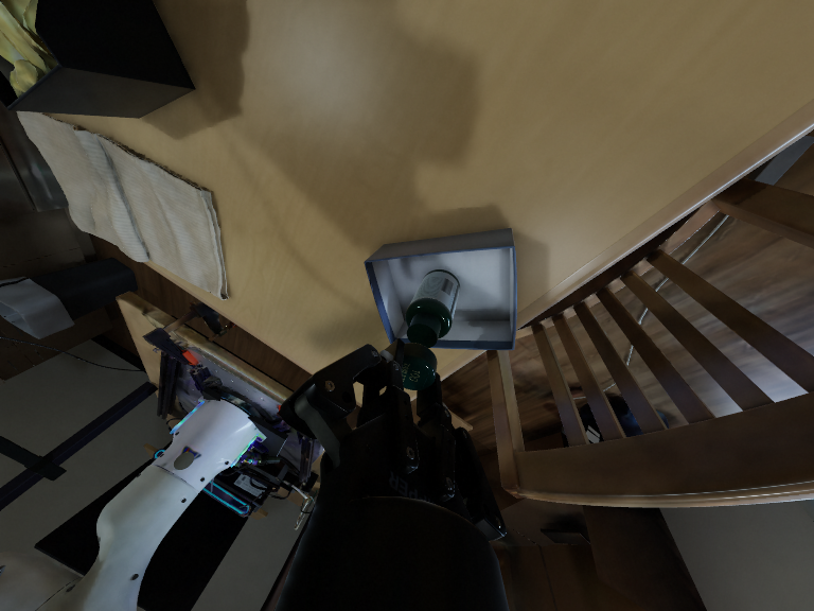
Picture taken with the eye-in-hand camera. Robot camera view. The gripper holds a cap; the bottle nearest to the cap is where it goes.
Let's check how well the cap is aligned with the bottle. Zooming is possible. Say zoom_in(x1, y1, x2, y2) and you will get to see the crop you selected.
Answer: zoom_in(350, 280, 460, 390)
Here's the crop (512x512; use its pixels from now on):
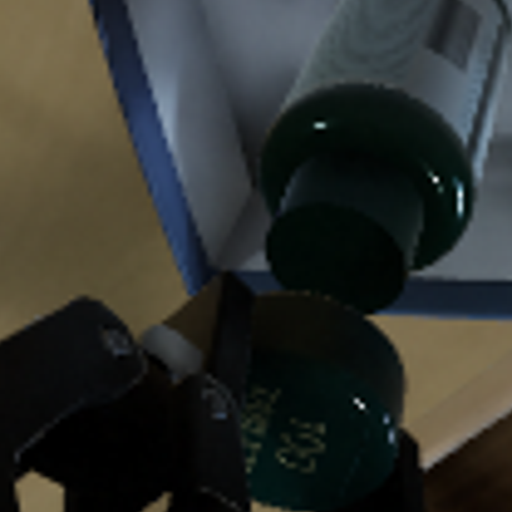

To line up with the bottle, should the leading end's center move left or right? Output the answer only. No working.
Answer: Left

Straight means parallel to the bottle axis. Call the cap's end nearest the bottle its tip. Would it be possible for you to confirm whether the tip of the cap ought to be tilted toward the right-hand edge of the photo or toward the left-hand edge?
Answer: It ought to be tilted toward the right-hand edge.

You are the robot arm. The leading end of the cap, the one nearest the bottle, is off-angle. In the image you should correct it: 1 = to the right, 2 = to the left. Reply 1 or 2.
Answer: 1

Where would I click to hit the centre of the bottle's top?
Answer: (334, 262)

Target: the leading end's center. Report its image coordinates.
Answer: (303, 370)

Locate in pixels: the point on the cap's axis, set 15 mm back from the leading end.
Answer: (286, 428)

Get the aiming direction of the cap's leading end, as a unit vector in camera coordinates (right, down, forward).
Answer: [0.22, -0.51, 0.83]

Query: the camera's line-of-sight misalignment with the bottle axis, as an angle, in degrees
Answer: 43 degrees

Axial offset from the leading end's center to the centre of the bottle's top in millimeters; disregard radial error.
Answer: 30 mm

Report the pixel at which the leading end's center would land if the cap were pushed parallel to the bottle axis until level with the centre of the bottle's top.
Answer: (341, 266)
